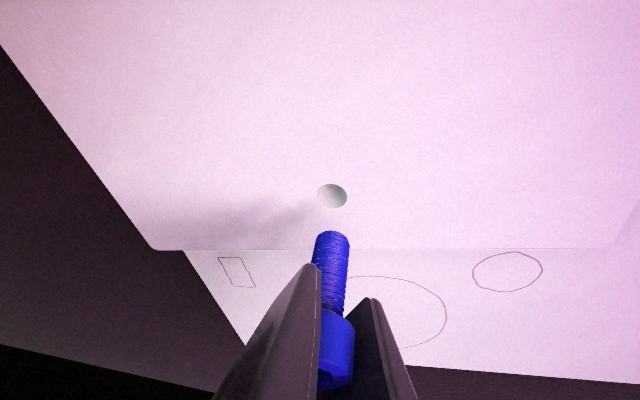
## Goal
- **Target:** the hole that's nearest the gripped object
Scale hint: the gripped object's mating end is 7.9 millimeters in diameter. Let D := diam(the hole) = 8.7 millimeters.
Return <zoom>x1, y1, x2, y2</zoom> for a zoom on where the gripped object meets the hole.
<zoom>200, 110, 450, 360</zoom>
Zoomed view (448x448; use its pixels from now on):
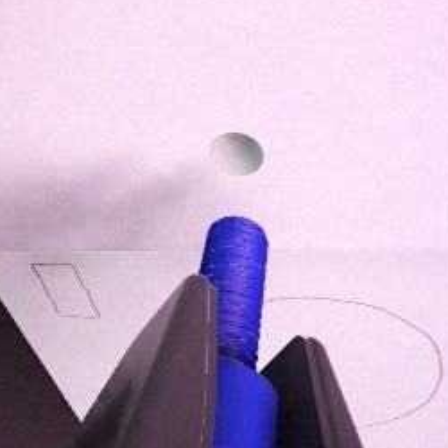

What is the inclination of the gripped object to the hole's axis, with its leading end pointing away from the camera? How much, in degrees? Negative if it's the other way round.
-1

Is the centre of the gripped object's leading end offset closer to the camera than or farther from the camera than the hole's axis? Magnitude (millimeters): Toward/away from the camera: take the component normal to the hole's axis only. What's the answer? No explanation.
3 mm closer
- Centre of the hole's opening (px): [235, 155]
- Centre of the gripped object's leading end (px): [237, 238]
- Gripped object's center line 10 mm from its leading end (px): [227, 303]
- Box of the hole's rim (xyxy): [208, 133, 262, 176]
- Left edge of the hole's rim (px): [208, 150]
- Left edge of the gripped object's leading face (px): [207, 232]
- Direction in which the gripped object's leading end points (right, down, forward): [0.15, -0.63, 0.77]

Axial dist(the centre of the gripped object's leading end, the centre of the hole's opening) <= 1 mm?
No
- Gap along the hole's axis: 21 mm
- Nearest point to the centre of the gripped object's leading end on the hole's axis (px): [216, 249]
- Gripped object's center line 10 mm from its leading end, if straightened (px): [227, 302]
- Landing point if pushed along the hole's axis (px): [253, 143]
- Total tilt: 1°
